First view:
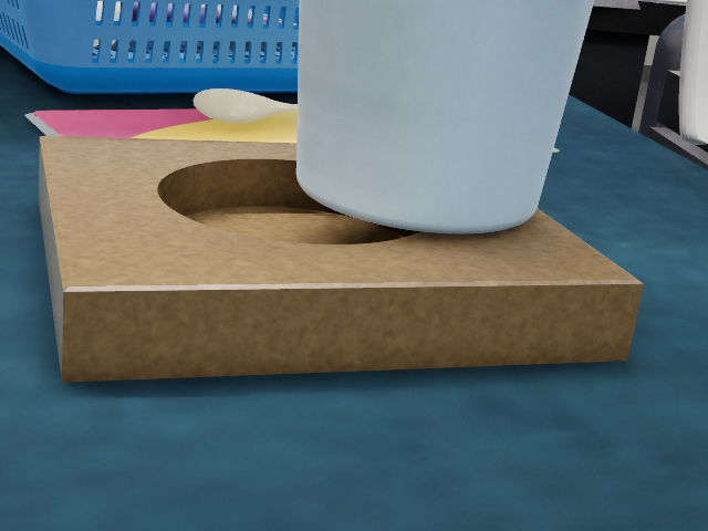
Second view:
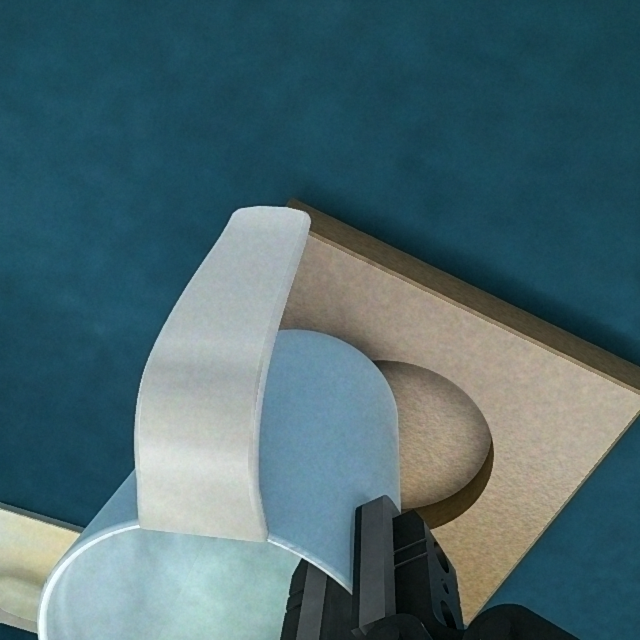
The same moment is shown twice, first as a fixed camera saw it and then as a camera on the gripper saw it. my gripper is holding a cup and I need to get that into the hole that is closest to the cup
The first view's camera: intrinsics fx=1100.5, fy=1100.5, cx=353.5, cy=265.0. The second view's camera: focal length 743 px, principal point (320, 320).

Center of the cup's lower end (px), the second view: (303, 412)
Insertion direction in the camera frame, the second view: [0.16, -0.43, 0.89]
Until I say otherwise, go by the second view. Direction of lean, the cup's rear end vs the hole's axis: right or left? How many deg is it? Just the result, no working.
0°
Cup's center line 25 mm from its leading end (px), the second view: (288, 455)
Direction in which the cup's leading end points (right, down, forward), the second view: [0.16, -0.41, 0.90]
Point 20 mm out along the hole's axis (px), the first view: (305, 120)
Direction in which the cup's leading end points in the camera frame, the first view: [-0.12, 0.93, 0.35]
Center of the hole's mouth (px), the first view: (298, 197)
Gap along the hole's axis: 1.3 mm
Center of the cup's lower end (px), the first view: (415, 195)
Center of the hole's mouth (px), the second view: (386, 452)
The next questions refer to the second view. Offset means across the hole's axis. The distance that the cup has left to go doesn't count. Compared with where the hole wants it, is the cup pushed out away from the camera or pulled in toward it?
Pulled in
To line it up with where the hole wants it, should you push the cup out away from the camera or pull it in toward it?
Push out
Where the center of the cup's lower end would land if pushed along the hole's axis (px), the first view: (414, 200)
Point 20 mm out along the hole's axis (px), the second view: (381, 489)
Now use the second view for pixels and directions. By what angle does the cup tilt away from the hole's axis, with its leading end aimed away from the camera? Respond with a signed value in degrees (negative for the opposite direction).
1
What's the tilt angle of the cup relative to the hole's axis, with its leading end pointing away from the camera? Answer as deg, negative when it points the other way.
1
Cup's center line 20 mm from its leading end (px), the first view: (426, 120)
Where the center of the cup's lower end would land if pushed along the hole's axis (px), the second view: (304, 410)
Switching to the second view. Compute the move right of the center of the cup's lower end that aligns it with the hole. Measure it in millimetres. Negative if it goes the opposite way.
30.1
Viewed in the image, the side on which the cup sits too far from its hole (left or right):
Left
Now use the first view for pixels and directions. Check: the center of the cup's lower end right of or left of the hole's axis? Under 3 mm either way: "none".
Right
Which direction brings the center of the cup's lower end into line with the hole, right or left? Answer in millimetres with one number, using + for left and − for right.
30.1
